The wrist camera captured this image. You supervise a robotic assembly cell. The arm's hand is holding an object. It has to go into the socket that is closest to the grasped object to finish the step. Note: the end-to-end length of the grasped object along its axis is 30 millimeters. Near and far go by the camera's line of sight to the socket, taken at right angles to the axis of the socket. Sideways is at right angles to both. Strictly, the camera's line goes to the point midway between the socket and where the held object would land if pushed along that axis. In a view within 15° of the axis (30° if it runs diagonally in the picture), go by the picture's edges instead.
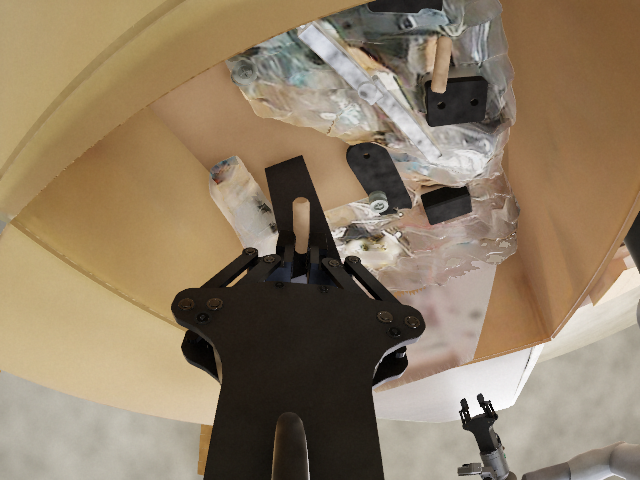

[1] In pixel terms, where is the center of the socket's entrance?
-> (306, 260)
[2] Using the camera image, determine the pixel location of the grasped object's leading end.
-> (301, 250)
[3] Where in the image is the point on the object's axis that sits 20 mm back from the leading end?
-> (301, 218)
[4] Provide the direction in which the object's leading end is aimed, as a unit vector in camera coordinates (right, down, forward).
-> [-0.02, 0.80, 0.60]
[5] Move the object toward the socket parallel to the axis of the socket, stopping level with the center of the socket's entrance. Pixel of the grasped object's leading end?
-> (306, 259)
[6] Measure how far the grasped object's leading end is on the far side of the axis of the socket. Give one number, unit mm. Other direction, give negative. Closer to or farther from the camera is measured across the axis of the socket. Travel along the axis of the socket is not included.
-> 0.5
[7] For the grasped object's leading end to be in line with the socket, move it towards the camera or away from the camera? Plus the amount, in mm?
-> 0.5 mm towards
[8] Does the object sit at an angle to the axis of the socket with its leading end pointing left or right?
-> left
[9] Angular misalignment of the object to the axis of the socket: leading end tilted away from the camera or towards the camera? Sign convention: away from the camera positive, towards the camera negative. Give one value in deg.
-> -10
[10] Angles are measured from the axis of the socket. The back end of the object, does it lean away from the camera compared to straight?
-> Yes
